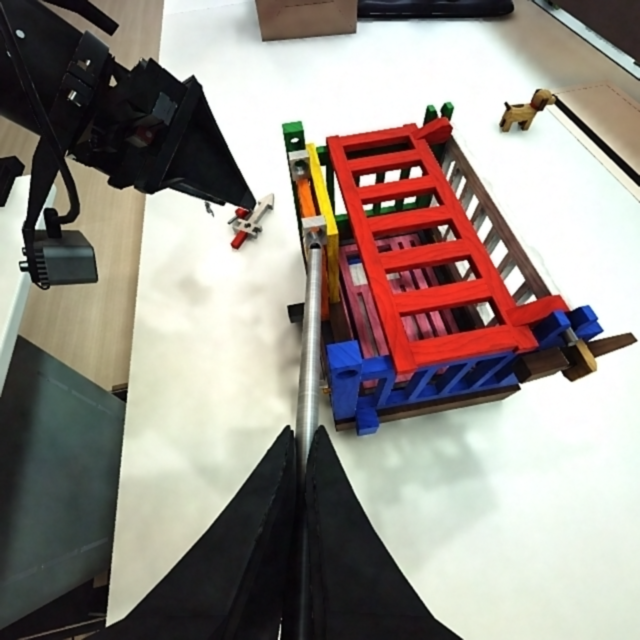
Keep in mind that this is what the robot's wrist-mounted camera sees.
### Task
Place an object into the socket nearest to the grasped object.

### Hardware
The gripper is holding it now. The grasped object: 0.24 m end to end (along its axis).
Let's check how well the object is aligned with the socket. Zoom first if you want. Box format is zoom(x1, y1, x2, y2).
zoom(270, 200, 370, 300)
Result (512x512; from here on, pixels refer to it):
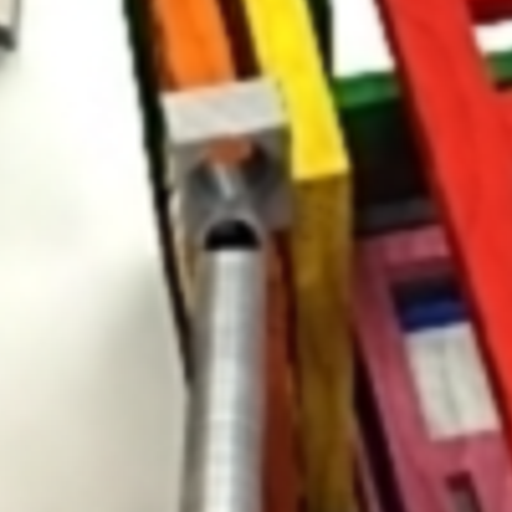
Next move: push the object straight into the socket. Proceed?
Not yet. Tilt the object's rear end 8 degrees right and 16 degrees away from the camera, pivoting on its leading end. Shift the object 1.0 mm right and 3.3 mm towards the camera. Then guide it straight in.
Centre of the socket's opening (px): (234, 177)
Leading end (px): (234, 215)
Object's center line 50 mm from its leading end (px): (221, 498)
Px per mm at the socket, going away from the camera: 6.1
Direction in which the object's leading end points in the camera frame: [0.02, -0.72, 0.69]
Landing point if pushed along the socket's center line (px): (230, 198)
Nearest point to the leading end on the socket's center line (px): (238, 193)
